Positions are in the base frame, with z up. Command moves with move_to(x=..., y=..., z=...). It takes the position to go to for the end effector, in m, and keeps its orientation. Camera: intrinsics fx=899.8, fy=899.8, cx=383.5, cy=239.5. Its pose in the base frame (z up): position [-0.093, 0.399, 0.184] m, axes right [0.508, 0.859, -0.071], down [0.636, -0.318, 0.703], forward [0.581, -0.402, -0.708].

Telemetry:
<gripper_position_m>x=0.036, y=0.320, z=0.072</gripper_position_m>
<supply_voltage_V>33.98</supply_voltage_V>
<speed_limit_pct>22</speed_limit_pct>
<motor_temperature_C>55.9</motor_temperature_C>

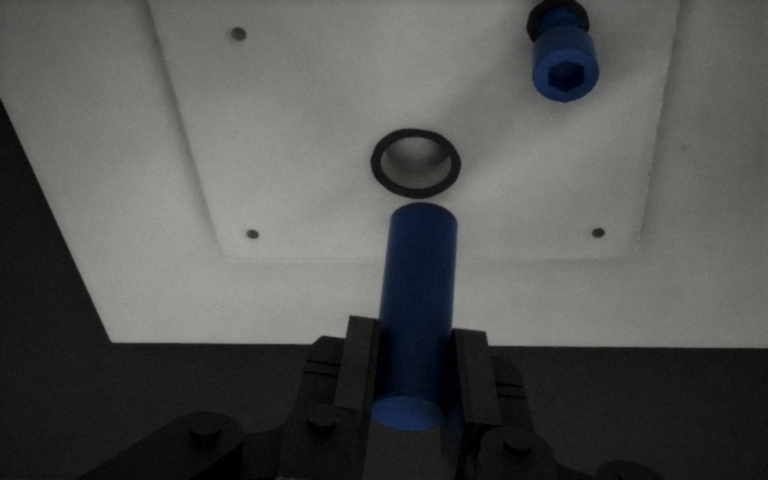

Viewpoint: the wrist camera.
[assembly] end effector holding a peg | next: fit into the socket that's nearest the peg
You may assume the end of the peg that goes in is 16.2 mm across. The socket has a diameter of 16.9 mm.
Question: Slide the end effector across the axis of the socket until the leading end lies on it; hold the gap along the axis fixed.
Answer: move_to(x=0.030, y=0.321, z=0.072)
